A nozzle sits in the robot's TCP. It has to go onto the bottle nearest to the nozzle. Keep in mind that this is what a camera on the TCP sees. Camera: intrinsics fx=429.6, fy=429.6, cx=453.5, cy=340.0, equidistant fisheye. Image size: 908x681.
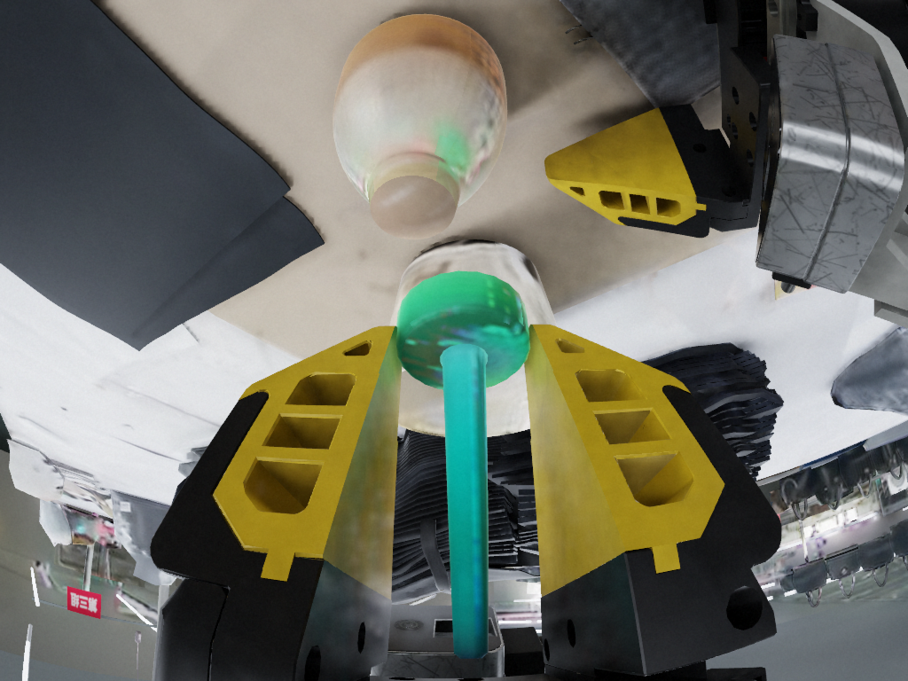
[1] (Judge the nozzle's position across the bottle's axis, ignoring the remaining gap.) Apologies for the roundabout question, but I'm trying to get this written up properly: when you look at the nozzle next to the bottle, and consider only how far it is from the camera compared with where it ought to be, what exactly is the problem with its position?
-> It's too far from the camera
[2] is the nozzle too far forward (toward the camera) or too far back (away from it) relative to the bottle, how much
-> too far back, 8.0 mm
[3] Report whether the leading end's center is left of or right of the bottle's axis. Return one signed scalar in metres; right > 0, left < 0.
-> 0.0133
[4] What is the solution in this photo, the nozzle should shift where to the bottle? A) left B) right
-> A
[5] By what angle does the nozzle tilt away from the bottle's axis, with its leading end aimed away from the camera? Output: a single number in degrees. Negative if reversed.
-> 9
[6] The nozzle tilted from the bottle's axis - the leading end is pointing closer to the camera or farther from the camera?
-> Farther
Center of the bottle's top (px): (412, 209)
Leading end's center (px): (461, 318)
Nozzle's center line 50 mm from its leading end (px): (471, 516)
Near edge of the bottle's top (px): (411, 174)
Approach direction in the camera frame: [-0.02, -0.85, 0.53]
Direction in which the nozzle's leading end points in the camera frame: [-0.02, -0.76, 0.65]
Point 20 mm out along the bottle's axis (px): (409, 261)
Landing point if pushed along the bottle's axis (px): (458, 230)
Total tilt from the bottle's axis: 9°
